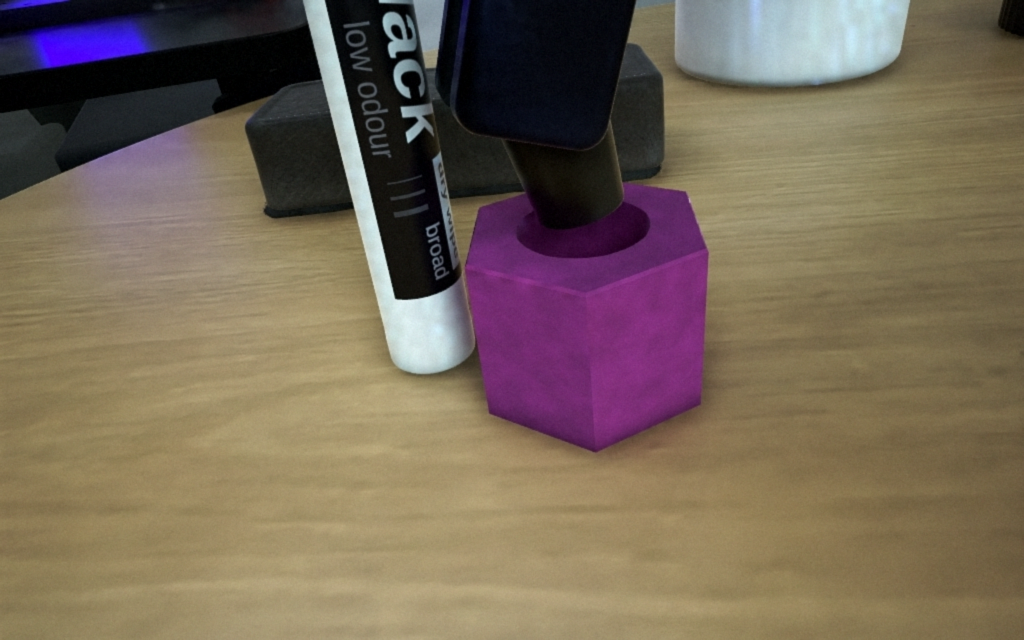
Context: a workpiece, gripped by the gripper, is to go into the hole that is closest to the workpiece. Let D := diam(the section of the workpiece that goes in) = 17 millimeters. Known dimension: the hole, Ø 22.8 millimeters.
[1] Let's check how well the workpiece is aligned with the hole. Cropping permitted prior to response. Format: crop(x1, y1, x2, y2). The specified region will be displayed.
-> crop(420, 130, 680, 390)
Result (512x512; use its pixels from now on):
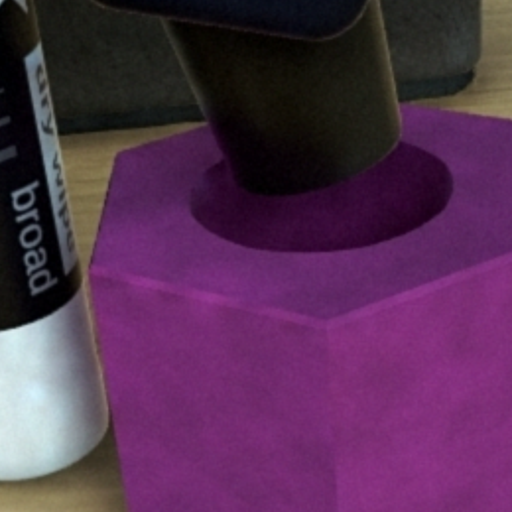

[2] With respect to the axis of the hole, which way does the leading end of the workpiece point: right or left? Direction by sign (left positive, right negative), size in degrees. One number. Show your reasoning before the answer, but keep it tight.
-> Leading end at (316, 152)
10 mm back along its center line: (283, 45)
If it were straight, that would be at (310, 40)
The difference has a component of 26.9 px left
At about 12.26 px/mm, that's 26.9 / 12.26 = 2.2 mm
Its upper end leans asin(2.2 / 10) = 13° that way, so its leading end points right
So: -13

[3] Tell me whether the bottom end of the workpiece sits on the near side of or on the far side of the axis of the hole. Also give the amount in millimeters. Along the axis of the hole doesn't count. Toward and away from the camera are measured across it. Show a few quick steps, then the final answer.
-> Leading end at (316, 152), hole at (319, 188)
Gap along the axis ≈ 3.2 mm
Pushed straight in, it lands at (318, 186)
Its miss has a component of 2.2 px to the far side
Scale that way ≈ 5.12 px/mm
Offset = 2.2 / 5.12 = 0.4 mm
So: far side, 0.4 mm

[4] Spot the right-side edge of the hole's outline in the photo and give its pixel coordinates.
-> (454, 178)

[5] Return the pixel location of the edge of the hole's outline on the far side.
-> (316, 134)

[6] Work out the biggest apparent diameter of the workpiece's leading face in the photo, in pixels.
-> 180 px

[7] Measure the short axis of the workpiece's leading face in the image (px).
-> 73 px

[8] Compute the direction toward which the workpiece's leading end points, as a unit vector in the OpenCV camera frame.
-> [0.33, 0.80, 0.51]

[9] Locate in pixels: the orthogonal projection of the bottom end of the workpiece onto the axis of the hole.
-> (317, 154)

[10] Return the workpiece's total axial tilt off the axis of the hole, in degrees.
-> 13°
